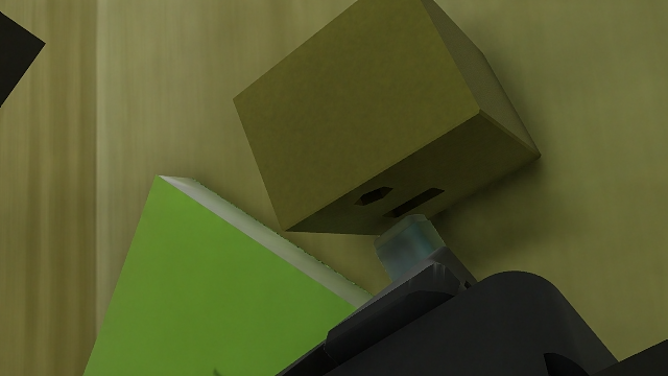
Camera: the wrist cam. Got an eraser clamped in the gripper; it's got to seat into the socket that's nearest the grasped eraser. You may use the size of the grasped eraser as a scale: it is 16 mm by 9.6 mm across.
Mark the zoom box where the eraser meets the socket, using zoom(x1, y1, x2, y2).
zoom(280, 150, 470, 340)
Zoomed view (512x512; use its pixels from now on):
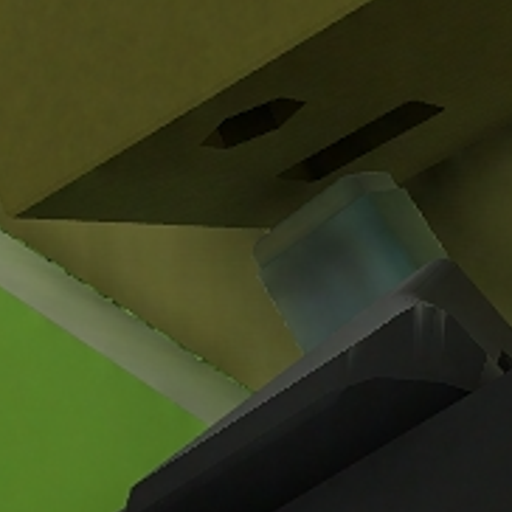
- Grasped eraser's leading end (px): (315, 207)
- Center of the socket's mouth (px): (360, 143)
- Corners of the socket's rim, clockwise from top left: (271, 177), (410, 99), (447, 108), (314, 182)
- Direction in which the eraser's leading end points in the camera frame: [-0.48, -0.82, 0.32]
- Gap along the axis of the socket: 0.0034 m
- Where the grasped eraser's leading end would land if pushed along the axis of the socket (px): (303, 179)
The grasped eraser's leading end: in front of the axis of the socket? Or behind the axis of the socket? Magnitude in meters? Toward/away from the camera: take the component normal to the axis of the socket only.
Behind, 0.0042 m
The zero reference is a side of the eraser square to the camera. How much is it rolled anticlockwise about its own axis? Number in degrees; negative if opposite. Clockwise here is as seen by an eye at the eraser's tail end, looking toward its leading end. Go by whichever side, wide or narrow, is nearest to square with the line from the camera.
26
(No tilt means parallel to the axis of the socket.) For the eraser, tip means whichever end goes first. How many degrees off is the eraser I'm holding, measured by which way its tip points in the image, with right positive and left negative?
-7°
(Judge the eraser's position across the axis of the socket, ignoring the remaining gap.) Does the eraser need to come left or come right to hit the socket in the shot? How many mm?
Right, 7.0 mm
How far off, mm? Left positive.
7.0 mm
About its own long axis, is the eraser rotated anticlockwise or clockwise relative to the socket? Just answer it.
Anticlockwise
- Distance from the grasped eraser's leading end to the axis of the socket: 0.0082 m
